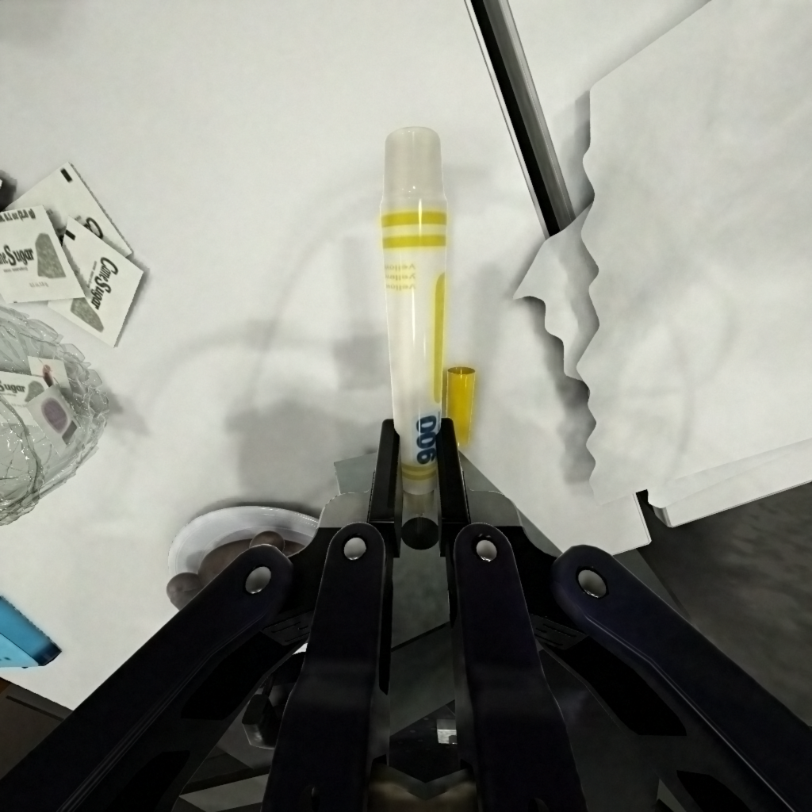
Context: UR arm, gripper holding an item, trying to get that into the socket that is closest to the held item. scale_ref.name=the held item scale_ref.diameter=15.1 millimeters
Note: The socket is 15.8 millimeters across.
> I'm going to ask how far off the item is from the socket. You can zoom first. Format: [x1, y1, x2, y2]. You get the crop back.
[350, 360, 570, 580]
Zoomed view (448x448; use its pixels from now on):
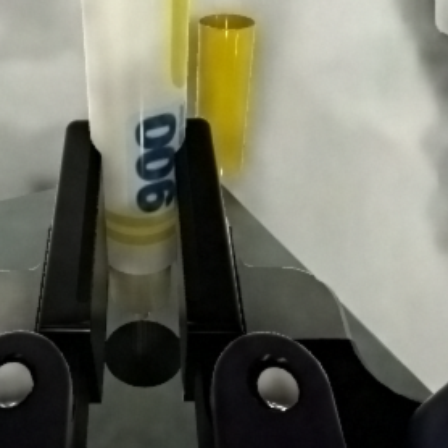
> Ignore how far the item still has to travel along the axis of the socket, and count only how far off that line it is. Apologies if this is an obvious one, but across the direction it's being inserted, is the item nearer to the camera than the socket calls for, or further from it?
further
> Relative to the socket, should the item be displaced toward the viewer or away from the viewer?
Toward the viewer
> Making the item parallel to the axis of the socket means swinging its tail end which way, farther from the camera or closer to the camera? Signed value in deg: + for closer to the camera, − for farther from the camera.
-5
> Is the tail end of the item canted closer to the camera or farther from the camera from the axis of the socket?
closer
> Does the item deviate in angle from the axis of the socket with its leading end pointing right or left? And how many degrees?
0 degrees
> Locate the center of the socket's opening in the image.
[143, 351]
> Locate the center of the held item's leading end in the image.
[141, 316]
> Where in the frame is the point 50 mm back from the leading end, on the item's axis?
[136, 92]
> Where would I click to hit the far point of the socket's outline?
[142, 320]
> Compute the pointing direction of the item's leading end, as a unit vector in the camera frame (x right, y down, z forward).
[0.04, 0.88, 0.48]
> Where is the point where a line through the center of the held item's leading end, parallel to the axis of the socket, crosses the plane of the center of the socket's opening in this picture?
[141, 342]
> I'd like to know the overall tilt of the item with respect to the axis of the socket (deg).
5 degrees
